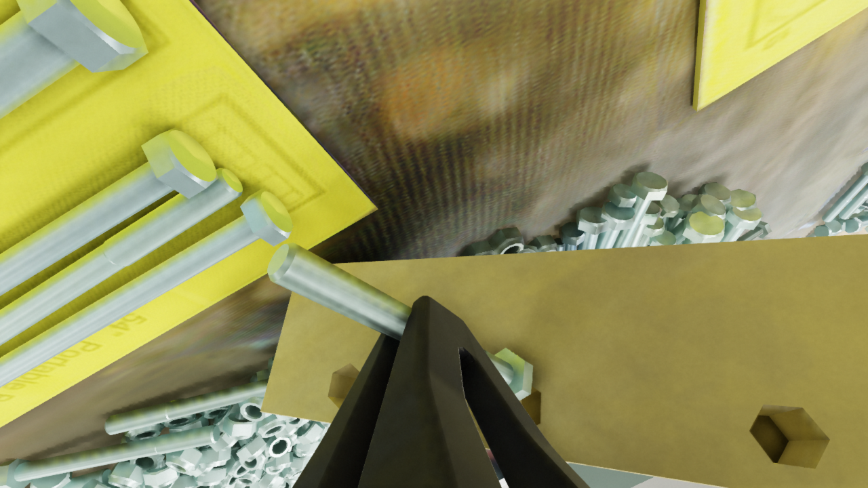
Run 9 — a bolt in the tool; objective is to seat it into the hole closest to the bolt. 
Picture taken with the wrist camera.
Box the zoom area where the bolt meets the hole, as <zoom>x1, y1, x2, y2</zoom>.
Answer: <zoom>360, 258, 590, 488</zoom>
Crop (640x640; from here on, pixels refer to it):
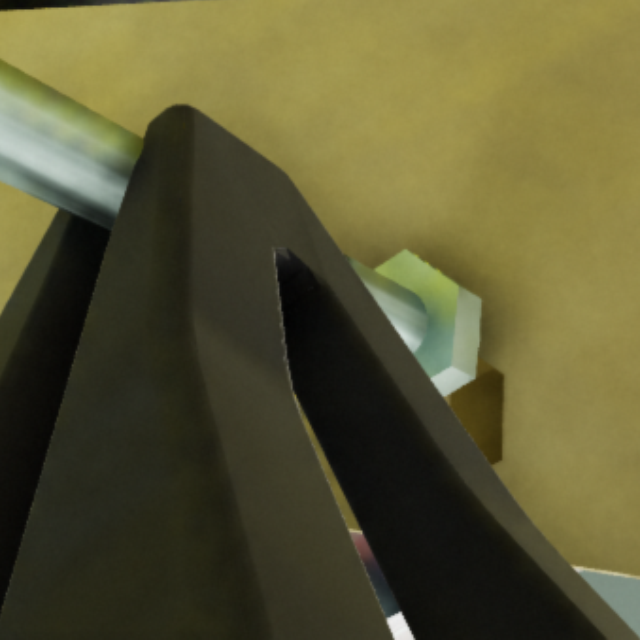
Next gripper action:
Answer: Tilt the bolt's tail end 3 deg down in the image and 18 deg closer to the camera, pivoting on its leading end. Move the bolt 6.1 mm down in the image and 2.0 mm closer to the camera. Then push it straight in.
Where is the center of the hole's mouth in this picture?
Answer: [434, 409]
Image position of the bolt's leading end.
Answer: [425, 339]
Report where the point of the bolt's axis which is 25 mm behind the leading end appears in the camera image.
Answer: [273, 260]
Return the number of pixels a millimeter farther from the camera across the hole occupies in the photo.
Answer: 10.1
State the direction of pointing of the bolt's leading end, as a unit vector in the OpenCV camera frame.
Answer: [0.65, 0.47, 0.60]
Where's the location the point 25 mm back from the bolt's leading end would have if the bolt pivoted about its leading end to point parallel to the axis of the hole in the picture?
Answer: [343, 300]
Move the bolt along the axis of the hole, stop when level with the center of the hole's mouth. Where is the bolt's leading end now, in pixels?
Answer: [432, 342]
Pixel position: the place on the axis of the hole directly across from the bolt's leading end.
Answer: [427, 407]
